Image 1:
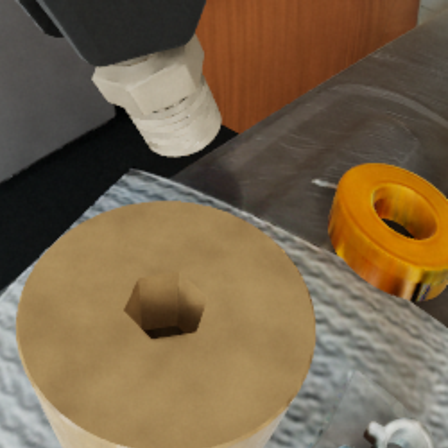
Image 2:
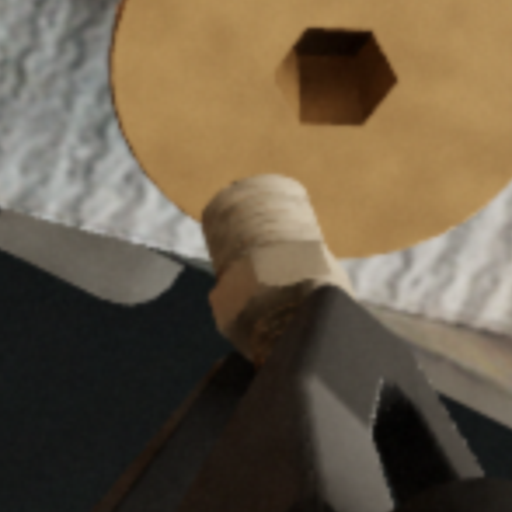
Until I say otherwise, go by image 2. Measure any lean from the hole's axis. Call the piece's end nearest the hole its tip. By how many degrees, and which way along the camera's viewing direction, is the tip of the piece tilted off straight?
17° toward the camera

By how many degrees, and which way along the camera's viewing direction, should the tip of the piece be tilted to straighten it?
17° away from the camera

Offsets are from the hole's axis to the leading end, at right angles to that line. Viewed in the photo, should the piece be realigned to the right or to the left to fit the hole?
Right

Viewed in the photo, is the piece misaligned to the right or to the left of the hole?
Left

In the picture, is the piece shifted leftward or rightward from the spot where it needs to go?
It's shifted leftward.

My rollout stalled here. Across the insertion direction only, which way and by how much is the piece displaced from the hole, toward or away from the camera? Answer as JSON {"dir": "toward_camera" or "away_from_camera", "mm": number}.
{"dir": "toward_camera", "mm": 1.6}

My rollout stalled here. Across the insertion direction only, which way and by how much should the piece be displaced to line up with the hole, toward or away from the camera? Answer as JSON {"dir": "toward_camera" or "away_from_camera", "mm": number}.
{"dir": "away_from_camera", "mm": 1.6}

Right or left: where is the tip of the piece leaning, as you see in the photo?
left

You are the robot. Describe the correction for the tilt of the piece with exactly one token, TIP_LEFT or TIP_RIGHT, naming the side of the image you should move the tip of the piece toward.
TIP_RIGHT
